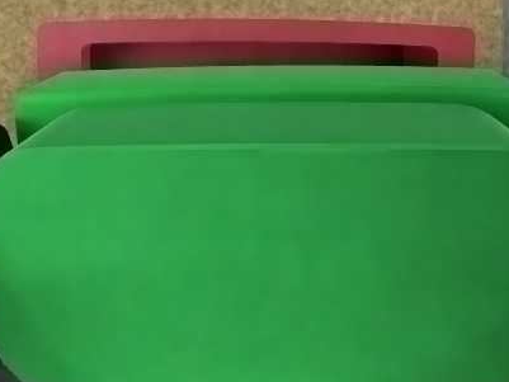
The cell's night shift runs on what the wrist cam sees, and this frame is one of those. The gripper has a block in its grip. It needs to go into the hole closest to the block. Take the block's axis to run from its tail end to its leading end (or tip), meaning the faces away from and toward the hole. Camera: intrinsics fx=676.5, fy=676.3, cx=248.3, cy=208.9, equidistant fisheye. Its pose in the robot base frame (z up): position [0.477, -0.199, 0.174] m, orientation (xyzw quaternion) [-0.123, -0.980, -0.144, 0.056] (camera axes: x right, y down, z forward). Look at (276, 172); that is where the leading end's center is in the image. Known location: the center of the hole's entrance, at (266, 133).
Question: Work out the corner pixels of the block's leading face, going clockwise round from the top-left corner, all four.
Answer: (57, 71), (494, 68), (477, 269), (77, 269)
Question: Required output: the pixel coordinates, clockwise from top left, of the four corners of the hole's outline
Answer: (80, 43), (438, 46), (428, 216), (88, 227)
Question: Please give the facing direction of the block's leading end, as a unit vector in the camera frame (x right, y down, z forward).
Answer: [0.05, -0.34, 0.94]
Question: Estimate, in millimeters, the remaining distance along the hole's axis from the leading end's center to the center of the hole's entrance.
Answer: Unclear from nearly end-on: roughly 18 to 31 mm. A side view would settle it.
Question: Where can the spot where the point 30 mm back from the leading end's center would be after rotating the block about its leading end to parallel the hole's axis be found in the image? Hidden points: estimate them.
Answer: (328, 235)
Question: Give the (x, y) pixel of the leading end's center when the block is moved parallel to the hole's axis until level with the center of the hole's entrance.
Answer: (252, 144)
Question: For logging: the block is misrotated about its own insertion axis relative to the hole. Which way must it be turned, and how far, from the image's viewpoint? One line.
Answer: clockwise 2 degrees
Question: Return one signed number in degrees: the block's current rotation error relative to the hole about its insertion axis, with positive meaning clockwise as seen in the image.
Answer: -2
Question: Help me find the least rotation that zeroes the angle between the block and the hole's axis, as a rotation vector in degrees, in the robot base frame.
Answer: [1, -12, 0]
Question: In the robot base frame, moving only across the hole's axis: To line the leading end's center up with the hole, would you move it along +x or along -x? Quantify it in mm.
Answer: -x, 3.0 mm
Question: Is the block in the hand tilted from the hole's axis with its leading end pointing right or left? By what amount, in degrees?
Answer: Right, 11 degrees
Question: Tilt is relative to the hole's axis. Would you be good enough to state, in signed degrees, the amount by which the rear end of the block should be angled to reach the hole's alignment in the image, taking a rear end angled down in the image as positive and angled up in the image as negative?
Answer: -4°
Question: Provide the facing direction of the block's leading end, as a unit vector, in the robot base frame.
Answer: [-0.20, -0.02, -0.98]
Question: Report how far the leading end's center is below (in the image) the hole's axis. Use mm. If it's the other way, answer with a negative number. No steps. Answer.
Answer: 2.0
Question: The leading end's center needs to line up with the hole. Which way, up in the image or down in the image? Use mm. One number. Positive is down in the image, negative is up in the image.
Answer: -2.0
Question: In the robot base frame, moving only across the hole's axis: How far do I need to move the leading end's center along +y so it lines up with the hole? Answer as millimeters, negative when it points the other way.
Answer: -1.3
